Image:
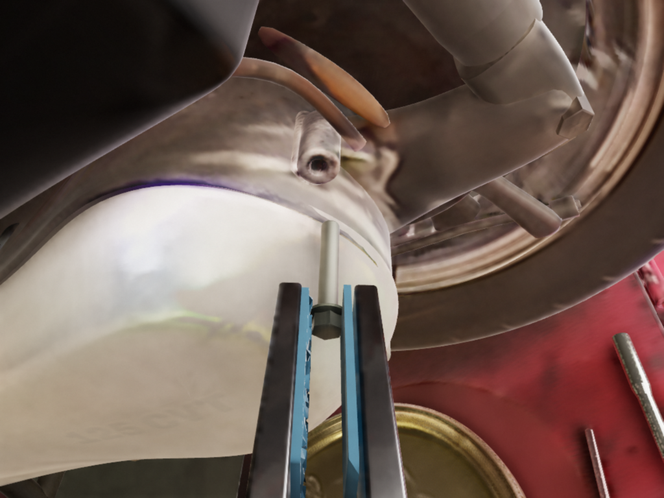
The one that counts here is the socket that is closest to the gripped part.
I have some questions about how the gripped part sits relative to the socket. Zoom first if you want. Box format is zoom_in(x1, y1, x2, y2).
zoom_in(240, 110, 440, 310)
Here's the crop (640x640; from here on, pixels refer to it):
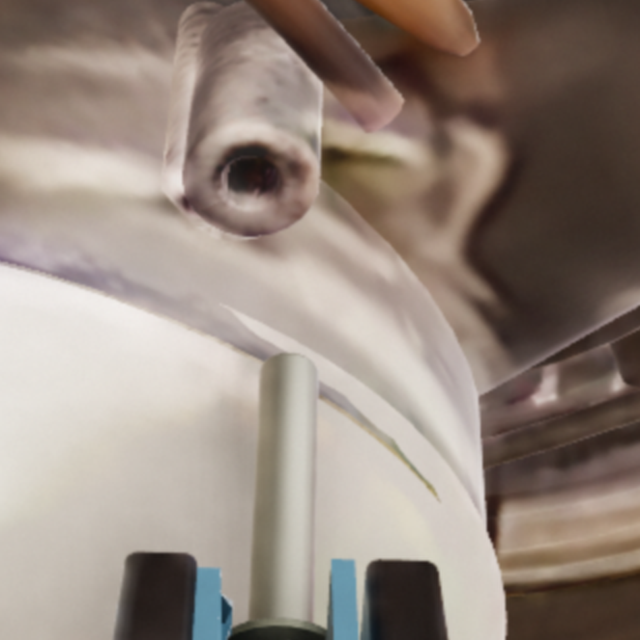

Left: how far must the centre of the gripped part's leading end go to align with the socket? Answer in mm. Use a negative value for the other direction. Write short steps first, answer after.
Leading end at (289, 368), socket at (250, 183)
Gap along the axis ≈ 22.0 mm
Pushed straight in, it lands at (298, 235)
Its miss has a component of 52.8 px right
Scale that way ≈ 9.2 px/mm
Offset = 52.8 / 9.2 = 5.7 mm
Final answer: 5.7

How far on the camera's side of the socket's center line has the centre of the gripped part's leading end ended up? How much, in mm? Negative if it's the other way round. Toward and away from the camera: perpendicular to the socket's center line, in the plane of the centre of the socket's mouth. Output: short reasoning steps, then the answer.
Leading end at (289, 368), socket at (250, 183)
Gap along the axis ≈ 22.0 mm
Pushed straight in, it lands at (298, 235)
Its miss has a component of 47.5 px farther from the camera
Scale that way ≈ 7.46 px/mm
Offset = 47.5 / 7.46 = 6.4 mm
Final answer: -6.4

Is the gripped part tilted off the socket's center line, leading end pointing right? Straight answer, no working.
No

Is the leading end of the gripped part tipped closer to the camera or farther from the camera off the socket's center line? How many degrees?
7° closer

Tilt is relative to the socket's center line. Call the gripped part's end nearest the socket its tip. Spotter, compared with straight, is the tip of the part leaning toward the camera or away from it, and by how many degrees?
Toward the camera, 7°
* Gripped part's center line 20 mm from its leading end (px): (283, 528)
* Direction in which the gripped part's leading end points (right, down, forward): [0.02, -0.77, 0.63]
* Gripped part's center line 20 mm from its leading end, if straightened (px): (278, 511)
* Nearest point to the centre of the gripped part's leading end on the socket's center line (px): (236, 315)
